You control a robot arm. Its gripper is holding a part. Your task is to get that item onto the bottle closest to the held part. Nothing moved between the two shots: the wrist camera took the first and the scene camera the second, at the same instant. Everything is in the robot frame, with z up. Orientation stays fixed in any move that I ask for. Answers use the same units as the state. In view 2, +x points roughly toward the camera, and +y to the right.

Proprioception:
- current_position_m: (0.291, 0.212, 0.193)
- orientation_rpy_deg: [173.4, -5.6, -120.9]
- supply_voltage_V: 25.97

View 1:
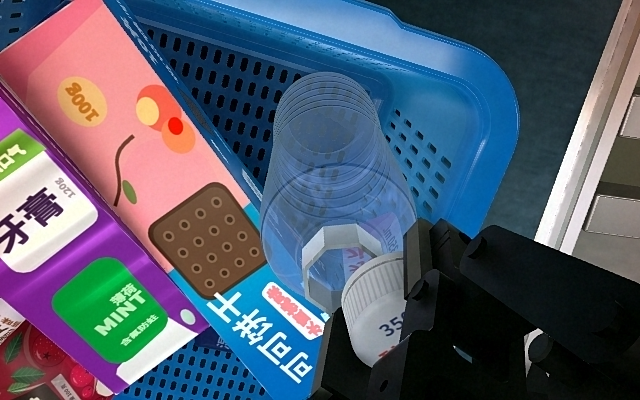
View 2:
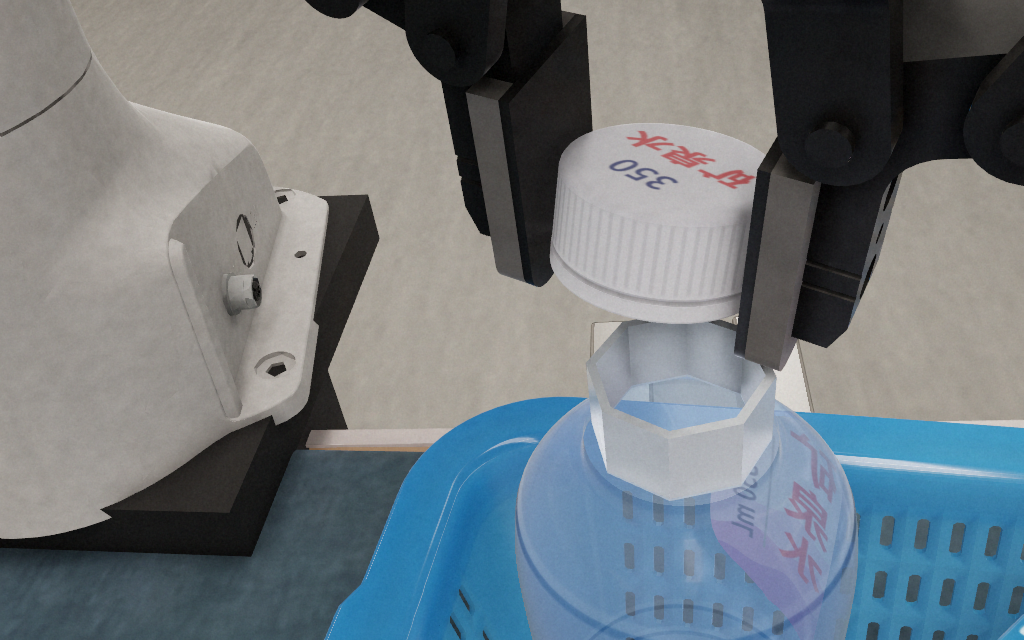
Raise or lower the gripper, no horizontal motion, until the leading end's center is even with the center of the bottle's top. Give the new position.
(0.291, 0.212, 0.185)
